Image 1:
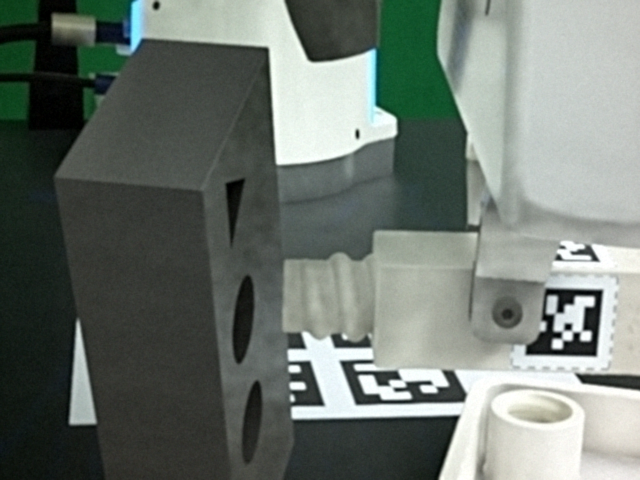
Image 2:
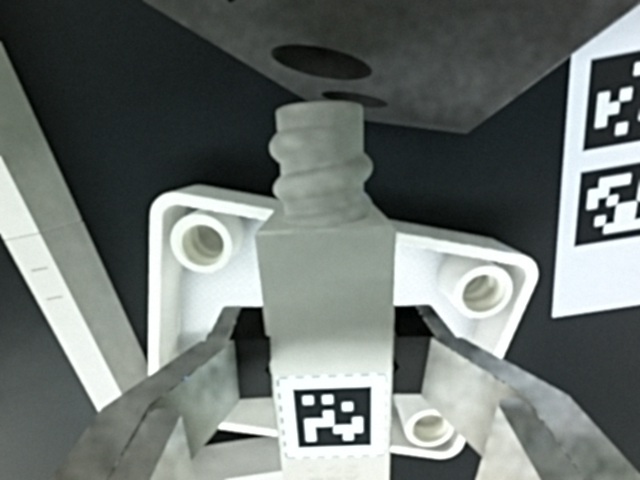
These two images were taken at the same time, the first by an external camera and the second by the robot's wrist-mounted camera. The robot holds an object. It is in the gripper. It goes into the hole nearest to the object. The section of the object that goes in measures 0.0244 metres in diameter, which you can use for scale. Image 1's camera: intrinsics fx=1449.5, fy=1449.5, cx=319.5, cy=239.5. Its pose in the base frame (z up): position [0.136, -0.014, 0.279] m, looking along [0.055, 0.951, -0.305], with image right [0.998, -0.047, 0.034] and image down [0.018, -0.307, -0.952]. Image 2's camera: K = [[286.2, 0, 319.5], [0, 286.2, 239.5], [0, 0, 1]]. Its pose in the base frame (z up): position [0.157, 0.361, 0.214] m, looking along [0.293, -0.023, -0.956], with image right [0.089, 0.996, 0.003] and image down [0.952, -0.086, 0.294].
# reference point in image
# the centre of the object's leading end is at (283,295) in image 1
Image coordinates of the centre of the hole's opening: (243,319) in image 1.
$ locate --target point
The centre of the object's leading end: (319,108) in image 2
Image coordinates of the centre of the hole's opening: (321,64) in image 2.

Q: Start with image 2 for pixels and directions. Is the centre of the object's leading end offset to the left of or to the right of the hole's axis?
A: Right
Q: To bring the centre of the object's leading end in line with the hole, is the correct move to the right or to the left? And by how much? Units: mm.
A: Left, 0.9 mm
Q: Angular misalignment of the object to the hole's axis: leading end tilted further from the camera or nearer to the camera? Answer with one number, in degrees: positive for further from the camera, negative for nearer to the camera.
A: 0.6
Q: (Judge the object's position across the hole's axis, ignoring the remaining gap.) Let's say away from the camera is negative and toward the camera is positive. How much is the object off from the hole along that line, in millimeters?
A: +7.8 mm
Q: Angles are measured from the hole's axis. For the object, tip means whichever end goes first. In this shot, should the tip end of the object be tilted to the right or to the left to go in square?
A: It should be tilted to the right.
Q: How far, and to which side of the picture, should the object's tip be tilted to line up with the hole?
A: 12.0° to the right
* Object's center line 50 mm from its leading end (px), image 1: (463,300)
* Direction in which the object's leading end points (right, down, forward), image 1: [-1.00, -0.03, -0.02]
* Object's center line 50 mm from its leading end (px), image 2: (328,301)
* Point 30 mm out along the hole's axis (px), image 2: (304,186)
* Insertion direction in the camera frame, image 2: [0.16, -0.94, -0.29]
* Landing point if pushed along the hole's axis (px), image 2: (327,55)
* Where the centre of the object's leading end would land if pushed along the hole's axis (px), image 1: (245,291)
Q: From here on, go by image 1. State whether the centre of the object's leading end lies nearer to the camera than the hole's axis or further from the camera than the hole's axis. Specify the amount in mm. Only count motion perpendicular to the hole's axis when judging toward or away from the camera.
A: Nearer, 1.7 mm
